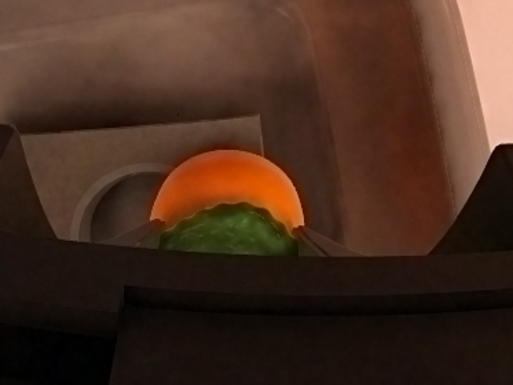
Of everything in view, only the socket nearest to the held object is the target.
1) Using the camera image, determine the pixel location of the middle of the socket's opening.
(148, 241)
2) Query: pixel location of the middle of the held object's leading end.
(227, 216)
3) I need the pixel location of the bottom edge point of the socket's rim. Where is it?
(148, 309)
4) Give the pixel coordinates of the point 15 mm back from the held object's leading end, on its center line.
(226, 235)
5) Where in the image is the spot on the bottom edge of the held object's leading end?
(228, 281)
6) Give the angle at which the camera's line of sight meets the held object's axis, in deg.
18
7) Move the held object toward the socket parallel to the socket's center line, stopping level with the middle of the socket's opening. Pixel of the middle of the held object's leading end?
(227, 214)
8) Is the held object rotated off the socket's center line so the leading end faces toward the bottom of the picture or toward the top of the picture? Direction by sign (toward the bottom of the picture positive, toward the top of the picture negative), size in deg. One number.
-14
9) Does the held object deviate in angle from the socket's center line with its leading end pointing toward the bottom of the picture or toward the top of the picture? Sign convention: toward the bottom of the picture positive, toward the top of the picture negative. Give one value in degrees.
-14
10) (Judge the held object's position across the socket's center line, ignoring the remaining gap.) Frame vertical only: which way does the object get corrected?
Toward the bottom
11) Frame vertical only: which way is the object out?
Toward the top
